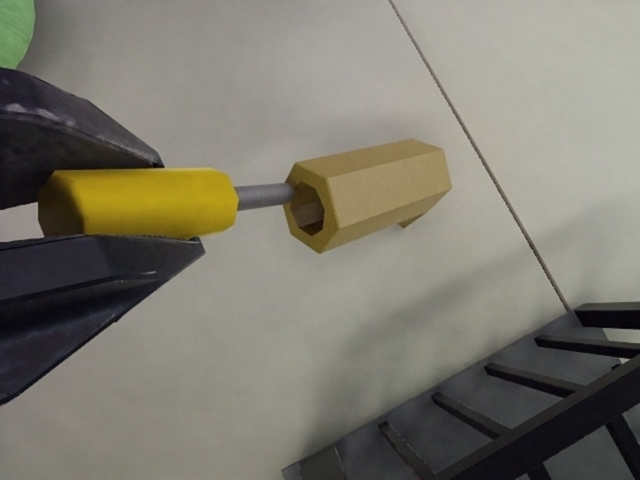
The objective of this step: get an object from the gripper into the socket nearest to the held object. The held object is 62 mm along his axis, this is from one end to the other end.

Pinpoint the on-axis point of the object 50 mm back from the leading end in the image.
(127, 211)
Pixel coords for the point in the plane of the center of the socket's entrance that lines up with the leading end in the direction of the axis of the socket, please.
(297, 190)
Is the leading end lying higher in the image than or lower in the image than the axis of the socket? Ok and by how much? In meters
Higher, 0.006 m
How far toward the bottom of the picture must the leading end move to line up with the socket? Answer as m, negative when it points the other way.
0.006
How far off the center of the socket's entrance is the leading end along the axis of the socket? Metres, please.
0.003 m
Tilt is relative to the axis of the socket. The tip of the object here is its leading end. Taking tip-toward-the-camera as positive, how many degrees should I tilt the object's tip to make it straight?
19 degrees
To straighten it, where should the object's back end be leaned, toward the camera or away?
It should be leaned away from the camera.
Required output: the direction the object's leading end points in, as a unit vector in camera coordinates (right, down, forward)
[0.53, -0.16, 0.83]
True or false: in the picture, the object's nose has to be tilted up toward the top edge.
True
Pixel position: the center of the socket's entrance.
(306, 209)
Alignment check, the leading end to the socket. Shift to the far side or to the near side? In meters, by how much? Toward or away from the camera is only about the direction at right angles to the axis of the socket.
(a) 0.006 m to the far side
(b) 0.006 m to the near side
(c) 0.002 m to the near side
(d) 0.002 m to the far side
c
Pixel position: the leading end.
(290, 192)
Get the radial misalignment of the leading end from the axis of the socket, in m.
0.006 m
